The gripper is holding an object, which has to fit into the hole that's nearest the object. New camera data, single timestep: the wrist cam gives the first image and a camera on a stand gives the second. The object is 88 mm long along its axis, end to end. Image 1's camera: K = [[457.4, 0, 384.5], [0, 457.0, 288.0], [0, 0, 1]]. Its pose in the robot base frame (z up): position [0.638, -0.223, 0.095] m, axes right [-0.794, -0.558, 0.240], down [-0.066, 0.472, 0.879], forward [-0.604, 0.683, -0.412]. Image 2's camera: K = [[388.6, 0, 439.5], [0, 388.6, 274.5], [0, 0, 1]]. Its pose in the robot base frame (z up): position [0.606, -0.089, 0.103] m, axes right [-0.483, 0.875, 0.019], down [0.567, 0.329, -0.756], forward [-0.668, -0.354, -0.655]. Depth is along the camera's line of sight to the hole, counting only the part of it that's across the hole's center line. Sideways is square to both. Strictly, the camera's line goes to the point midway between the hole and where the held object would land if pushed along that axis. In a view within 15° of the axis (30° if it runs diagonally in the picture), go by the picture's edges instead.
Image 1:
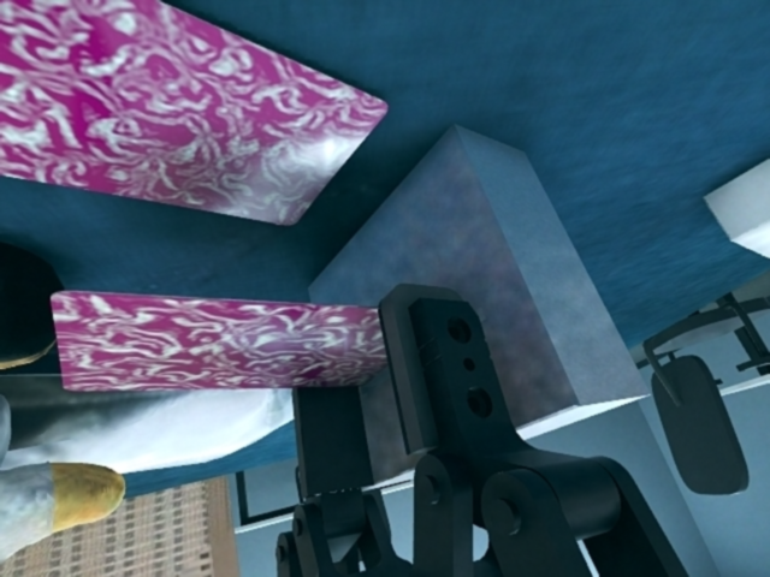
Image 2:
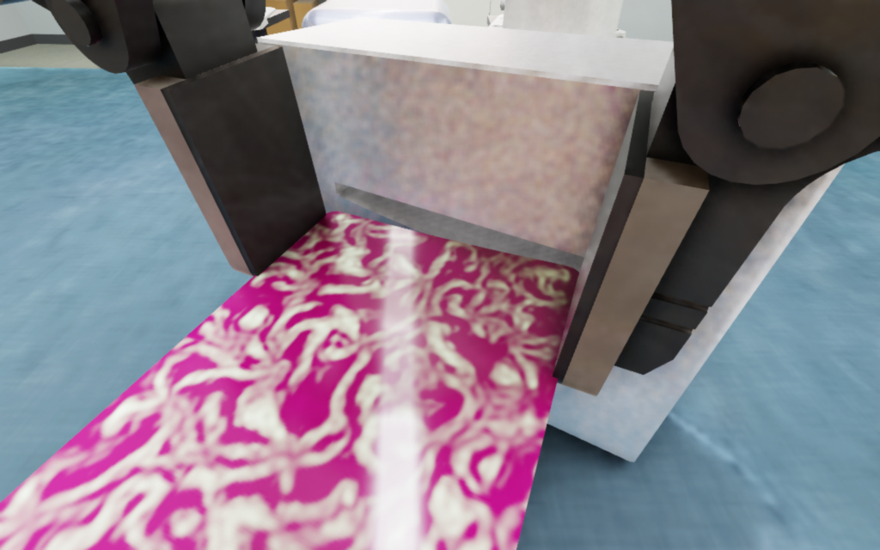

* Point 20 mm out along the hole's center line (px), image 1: [359, 354]
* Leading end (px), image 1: [403, 353]
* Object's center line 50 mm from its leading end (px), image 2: [287, 469]
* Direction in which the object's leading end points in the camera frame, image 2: [0.40, -0.65, 0.65]

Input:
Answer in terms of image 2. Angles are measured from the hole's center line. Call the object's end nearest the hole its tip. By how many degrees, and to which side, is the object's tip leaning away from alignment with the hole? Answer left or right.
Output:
6.8 degrees, left

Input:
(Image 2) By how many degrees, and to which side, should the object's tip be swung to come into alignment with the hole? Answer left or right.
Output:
6.8 degrees, right
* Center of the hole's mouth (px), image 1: [411, 352]
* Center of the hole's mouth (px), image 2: [450, 230]
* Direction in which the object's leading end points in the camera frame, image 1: [0.86, 0.08, 0.51]
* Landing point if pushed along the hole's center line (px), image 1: [412, 353]
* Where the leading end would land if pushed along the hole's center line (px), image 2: [450, 229]

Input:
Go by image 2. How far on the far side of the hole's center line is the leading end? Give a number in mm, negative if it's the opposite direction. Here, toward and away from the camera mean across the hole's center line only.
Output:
-0.1

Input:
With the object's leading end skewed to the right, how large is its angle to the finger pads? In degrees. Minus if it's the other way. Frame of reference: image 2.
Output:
-0.2
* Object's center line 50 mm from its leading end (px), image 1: [239, 351]
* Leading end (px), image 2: [443, 237]
